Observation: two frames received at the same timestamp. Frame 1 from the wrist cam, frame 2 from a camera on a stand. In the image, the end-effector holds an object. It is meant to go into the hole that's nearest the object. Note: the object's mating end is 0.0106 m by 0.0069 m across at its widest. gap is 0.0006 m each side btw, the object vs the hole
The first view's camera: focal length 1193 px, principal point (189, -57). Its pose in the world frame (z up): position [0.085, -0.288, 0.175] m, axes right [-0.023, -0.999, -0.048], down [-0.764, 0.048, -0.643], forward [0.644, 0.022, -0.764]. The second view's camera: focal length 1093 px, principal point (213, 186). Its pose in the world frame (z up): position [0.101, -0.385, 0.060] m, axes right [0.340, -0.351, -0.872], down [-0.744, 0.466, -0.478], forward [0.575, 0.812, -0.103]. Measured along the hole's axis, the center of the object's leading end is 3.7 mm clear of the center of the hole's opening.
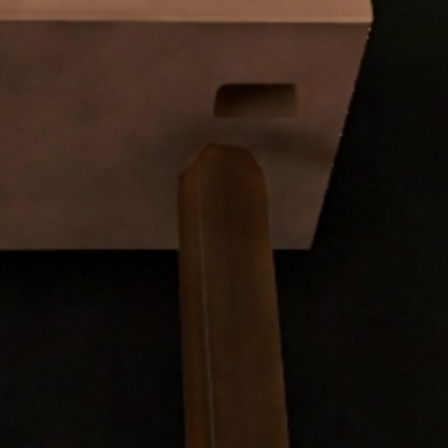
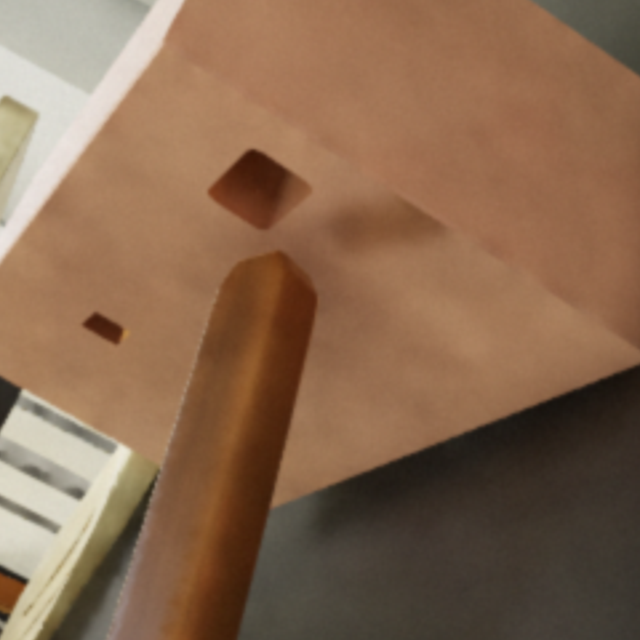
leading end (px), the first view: (219, 151)
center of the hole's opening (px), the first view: (260, 101)
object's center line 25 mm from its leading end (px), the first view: (228, 345)
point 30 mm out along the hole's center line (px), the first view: (276, 327)
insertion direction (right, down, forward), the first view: [-0.02, -0.76, 0.64]
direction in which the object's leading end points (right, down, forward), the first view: [-0.03, -0.82, 0.57]
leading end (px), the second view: (275, 267)
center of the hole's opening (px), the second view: (258, 191)
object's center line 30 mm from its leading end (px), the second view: (202, 537)
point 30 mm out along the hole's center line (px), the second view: (151, 443)
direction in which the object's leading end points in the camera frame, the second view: [0.26, -0.79, 0.56]
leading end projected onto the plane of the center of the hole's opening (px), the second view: (285, 240)
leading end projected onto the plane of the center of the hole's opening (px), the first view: (218, 127)
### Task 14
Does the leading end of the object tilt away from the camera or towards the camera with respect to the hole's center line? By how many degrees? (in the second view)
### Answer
towards, 1°
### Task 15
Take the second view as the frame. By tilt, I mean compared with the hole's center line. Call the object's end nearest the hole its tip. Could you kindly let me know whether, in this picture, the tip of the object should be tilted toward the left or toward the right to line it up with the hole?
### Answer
The tip should be tilted toward the right.
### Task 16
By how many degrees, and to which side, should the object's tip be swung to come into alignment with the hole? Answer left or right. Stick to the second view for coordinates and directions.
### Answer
5 degrees, right
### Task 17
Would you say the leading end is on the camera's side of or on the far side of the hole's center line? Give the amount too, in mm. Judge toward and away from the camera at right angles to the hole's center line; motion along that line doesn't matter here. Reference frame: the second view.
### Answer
far side, 6.6 mm
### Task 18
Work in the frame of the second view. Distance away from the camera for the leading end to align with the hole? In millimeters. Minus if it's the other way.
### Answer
-6.6
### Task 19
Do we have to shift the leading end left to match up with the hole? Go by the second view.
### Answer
yes
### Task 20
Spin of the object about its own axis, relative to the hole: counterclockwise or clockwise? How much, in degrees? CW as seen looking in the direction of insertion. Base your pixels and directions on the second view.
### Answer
clockwise, 22°
